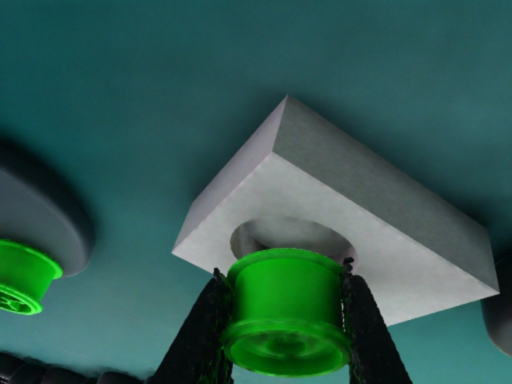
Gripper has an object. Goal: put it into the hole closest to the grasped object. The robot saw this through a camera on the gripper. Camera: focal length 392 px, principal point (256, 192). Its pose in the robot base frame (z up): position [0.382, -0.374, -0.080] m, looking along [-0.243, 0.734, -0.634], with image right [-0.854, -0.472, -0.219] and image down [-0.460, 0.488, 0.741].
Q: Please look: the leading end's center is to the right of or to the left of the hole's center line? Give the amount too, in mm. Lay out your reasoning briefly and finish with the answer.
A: Leading end at (287, 278), hole at (292, 256)
Gap along the axis ≈ 7.8 mm
Pushed straight in, it lands at (291, 255)
Its miss has a component of 0.5 px left
Scale that way ≈ 3.39 px/mm
Offset = 0.5 / 3.39 = 0.1 mm
So: 0.1 mm left

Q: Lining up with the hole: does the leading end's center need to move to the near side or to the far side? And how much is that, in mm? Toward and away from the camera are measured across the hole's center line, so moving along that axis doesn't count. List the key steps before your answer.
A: Leading end at (287, 278), hole at (292, 256)
Gap along the axis ≈ 7.8 mm
Pushed straight in, it lands at (291, 255)
Its miss has a component of 0.4 px to the near side
Scale that way ≈ 1.78 px/mm
Offset = 0.4 / 1.78 = 0.2 mm
So: 0.2 mm to the far side

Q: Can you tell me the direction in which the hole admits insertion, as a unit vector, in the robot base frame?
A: [0.00, 0.00, -1.00]

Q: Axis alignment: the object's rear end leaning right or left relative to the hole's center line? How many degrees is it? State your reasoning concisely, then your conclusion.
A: Leading end at (287, 278)
20 mm back along its center line: (285, 349)
If it were straight, that would be at (274, 348)
The difference has a component of 11.6 px right
At about 4.03 px/mm, that's 11.6 / 4.03 = 2.9 mm
Its rear end leans asin(2.9 / 20) = 8° that way, so its leading end points left
So: 8 degrees right

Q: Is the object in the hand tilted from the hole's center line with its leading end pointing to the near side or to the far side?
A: far side

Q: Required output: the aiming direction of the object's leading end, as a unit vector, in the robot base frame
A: [0.11, 0.10, -0.99]
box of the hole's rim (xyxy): [230, 215, 359, 288]
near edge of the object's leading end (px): (293, 243)
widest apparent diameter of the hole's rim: 131 px
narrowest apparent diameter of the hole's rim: 69 px
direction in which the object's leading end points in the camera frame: [0.07, -0.73, 0.68]
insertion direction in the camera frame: [0.22, -0.74, 0.63]
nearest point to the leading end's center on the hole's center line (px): (288, 279)
